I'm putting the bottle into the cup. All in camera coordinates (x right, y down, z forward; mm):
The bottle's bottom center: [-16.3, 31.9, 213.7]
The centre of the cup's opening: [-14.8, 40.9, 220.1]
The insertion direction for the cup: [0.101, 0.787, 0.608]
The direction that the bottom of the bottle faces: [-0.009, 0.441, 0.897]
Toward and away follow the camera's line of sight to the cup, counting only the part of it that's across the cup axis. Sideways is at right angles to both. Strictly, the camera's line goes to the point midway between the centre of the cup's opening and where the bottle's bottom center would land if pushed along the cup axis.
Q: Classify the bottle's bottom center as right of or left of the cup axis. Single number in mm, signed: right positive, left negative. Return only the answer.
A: -0.2

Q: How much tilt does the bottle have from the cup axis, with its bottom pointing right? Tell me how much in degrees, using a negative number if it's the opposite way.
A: 0

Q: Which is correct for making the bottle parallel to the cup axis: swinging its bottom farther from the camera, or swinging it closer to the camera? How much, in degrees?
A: 27° closer
